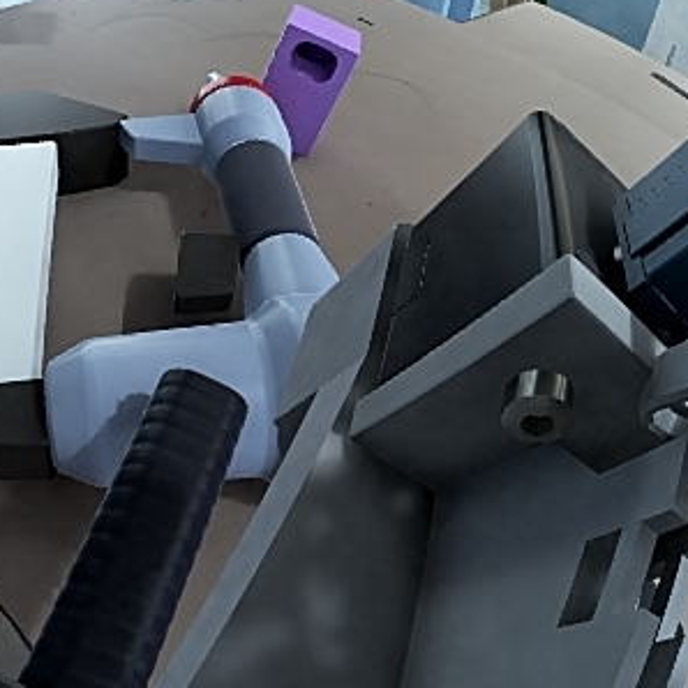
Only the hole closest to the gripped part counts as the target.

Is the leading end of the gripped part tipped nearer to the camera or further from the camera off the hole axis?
Further
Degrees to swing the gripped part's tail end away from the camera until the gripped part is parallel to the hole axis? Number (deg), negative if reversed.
+4
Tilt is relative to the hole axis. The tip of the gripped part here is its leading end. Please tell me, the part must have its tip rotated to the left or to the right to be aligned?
To the left.
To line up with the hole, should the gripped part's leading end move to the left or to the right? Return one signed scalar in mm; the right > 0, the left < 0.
+9
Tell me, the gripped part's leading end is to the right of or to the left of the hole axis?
Left
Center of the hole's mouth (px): (313, 62)
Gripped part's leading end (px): (202, 396)
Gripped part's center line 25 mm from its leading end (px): (177, 459)
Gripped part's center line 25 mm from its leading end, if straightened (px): (182, 463)
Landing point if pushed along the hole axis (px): (300, 57)
